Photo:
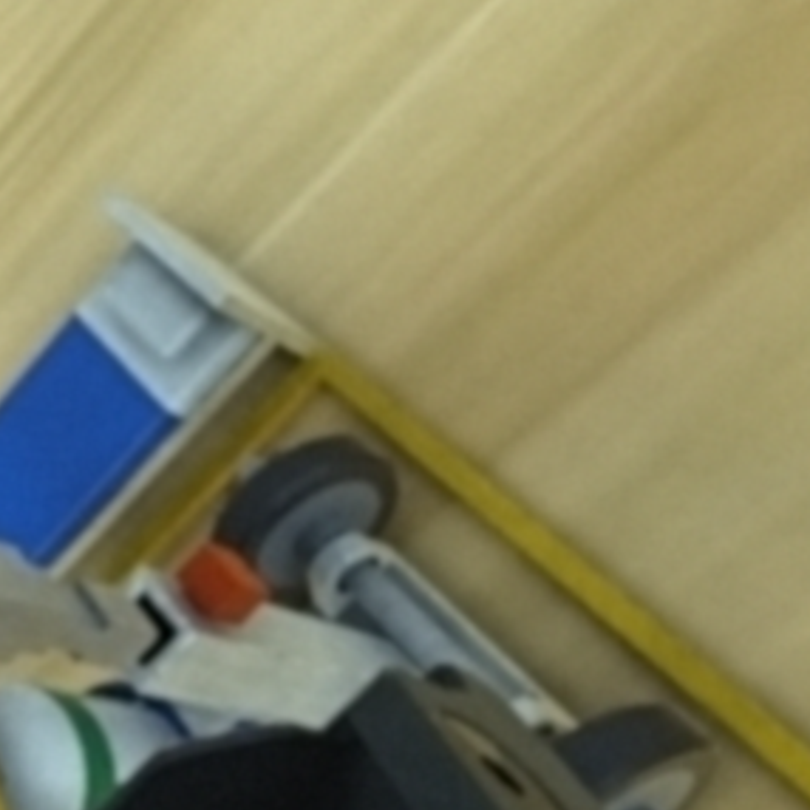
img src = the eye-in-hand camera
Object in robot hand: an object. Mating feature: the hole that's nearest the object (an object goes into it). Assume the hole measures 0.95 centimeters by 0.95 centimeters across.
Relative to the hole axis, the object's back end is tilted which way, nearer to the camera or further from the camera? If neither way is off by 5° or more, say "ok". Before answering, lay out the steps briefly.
If it were straight, the object would be seen about 34° from end-on
It's seen about 34° from end-on
Its back end leans 34 - 34 = 0°
Final answer: ok

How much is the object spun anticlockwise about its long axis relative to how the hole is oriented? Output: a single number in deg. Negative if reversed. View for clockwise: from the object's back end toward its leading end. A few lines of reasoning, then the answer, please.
Across its leading end, its midline runs from (121, 647) to (149, 617)
Matched to the hole, that would run from (121, 647) to (149, 616)
So it's rolled about 0°
Final answer: 0

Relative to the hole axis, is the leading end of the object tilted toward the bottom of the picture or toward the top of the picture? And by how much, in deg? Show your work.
Leading end at (135, 632)
30 mm back along its center line: (13, 605)
If it were straight, that would be at (14, 602)
The difference has a component of 3.6 px toward the bottom of the picture
At about 7.1 px/mm, that's 3.6 / 7.1 = 0.5 mm
Its back end leans asin(0.5 / 30) = 1° that way, so its leading end points toward the top of the picture
Final answer: up, 1°

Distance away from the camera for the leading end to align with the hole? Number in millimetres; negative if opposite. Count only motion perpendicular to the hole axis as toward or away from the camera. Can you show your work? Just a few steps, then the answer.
Leading end at (135, 632), hole at (139, 628)
Gap along the axis ≈ 13.1 mm
Pushed straight in, it lands at (180, 643)
Its miss has a component of 43.2 px nearer to the camera
Scale that way ≈ 5.36 px/mm
Offset = 43.2 / 5.36 = 8.1 mm
Final answer: 8.1

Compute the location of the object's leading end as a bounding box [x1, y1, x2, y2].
[108, 599, 163, 666]
